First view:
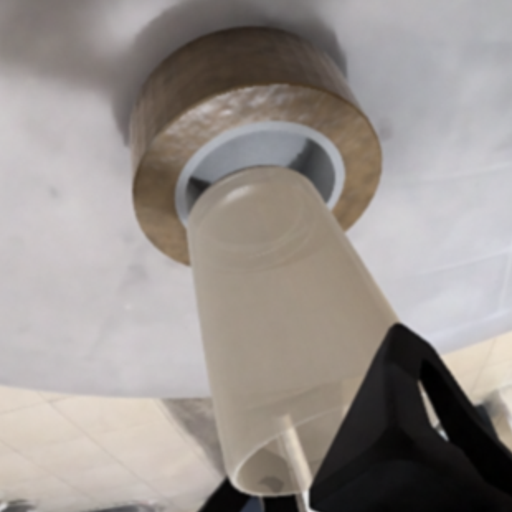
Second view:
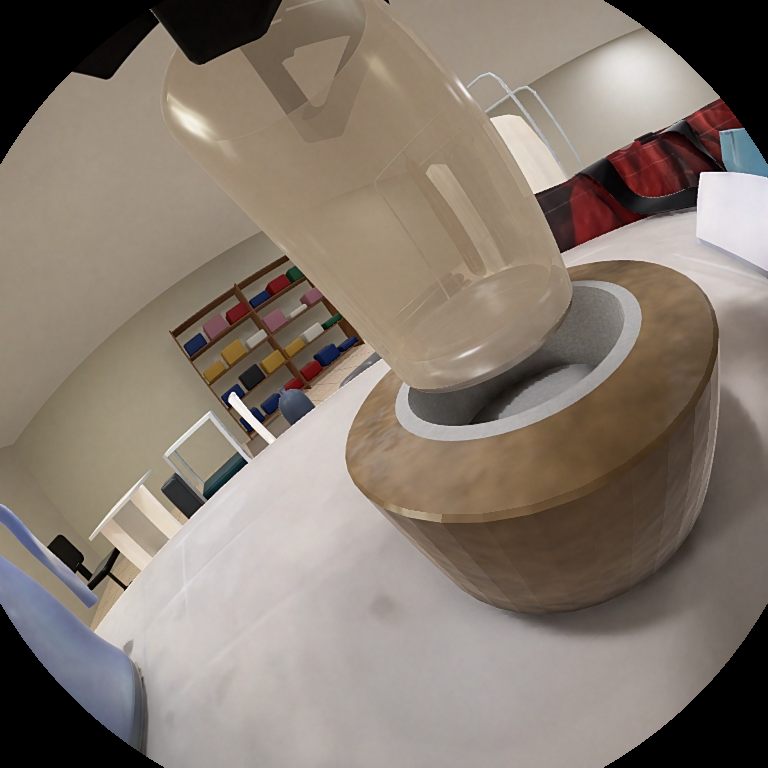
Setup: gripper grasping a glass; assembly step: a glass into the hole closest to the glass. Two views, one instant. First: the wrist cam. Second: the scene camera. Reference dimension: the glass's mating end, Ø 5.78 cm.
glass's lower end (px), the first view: (252, 215)
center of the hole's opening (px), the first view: (261, 192)
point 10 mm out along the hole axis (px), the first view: (266, 210)
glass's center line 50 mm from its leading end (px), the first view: (289, 315)
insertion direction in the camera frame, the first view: [-0.27, -0.80, 0.54]
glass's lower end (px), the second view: (486, 331)
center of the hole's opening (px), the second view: (508, 341)
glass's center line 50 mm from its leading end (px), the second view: (379, 176)
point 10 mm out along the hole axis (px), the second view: (491, 306)
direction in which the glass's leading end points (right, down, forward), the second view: [0.59, 0.74, 0.33]
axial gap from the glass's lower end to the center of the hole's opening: 1.5 mm
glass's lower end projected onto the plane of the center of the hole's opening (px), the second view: (489, 335)
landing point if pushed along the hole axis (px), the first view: (251, 212)
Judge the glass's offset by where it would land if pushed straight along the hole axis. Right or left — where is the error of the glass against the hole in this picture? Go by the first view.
Left
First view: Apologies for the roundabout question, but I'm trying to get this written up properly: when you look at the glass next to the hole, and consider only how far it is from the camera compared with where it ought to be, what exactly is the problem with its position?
It's too far from the camera
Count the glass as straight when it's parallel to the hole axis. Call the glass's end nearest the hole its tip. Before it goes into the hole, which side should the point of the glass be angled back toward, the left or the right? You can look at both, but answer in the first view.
It should be angled back toward the right.
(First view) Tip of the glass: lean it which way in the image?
Right
